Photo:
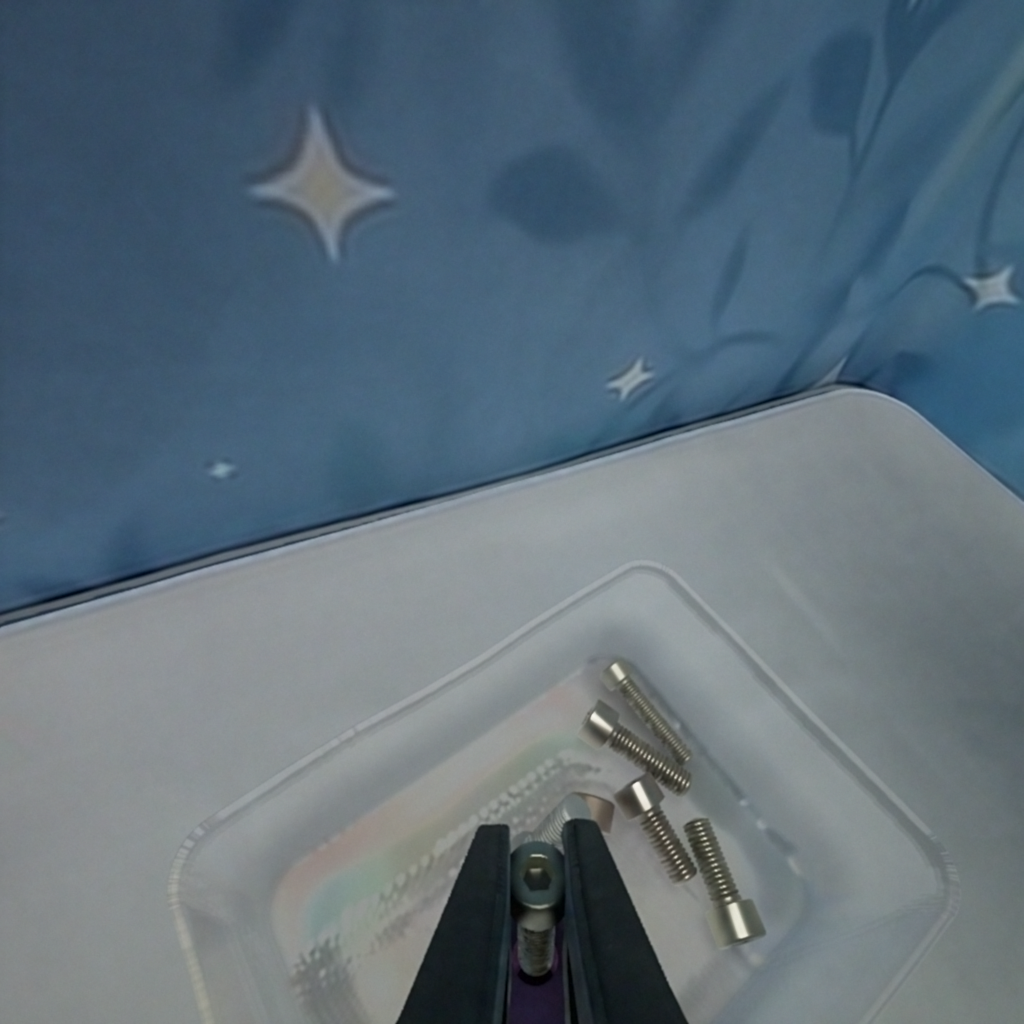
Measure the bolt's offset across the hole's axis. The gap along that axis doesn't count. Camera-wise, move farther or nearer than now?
Farther
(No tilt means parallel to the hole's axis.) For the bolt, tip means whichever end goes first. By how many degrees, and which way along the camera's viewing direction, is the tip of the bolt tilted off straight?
5° toward the camera
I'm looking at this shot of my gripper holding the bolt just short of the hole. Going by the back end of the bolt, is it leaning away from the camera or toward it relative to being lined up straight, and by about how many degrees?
Away from the camera, 5°
